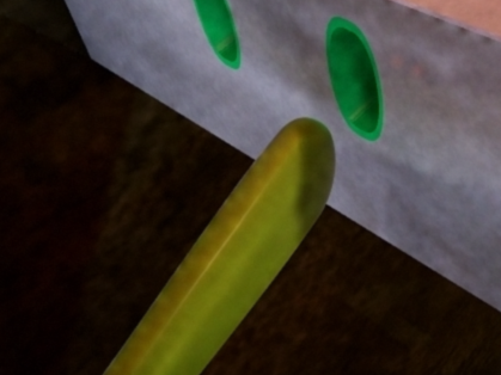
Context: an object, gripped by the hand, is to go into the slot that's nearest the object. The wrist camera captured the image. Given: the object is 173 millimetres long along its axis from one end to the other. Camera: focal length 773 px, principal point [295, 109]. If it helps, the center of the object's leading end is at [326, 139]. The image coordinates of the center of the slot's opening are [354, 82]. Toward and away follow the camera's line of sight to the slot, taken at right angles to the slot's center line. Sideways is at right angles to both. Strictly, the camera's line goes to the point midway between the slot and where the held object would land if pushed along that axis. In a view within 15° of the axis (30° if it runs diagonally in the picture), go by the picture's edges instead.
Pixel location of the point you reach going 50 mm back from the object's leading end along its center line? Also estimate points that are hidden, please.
[161, 358]
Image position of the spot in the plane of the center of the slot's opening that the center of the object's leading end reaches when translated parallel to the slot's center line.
[358, 110]
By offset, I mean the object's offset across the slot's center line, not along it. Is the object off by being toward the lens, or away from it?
Away from the lens, 6 mm.
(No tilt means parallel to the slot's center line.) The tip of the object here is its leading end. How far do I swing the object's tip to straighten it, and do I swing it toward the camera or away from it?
8°, toward the camera
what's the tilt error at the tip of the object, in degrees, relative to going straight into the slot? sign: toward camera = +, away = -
-8°
